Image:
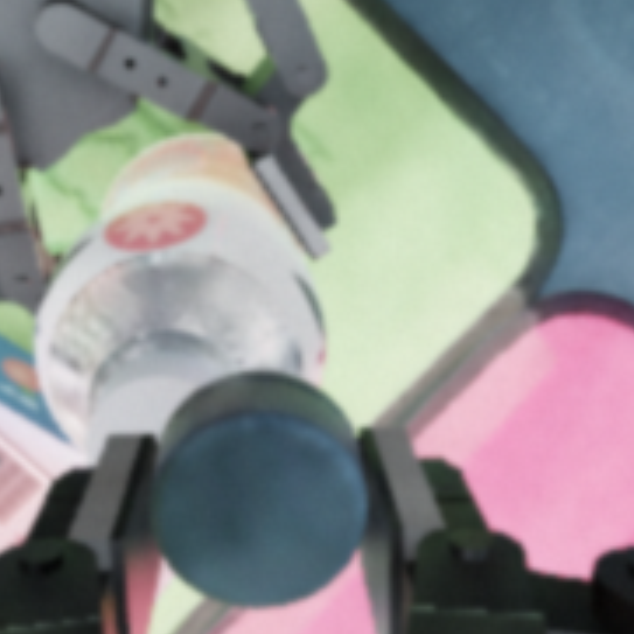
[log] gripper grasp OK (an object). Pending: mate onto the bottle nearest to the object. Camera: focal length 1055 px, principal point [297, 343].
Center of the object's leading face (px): [258, 465]
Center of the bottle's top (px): [161, 448]
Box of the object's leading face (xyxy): [156, 368, 360, 557]
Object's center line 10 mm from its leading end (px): [258, 493]
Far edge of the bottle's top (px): [155, 517]
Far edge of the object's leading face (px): [248, 557]
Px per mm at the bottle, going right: 5.7
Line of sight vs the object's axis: 24°
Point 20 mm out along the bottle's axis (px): [151, 497]
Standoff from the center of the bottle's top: 23 mm
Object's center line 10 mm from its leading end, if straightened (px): [259, 493]
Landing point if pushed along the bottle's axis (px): [257, 413]
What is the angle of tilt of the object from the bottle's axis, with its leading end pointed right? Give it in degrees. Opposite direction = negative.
0
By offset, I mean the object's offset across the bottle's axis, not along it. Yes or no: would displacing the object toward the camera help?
No
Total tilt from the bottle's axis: 0°
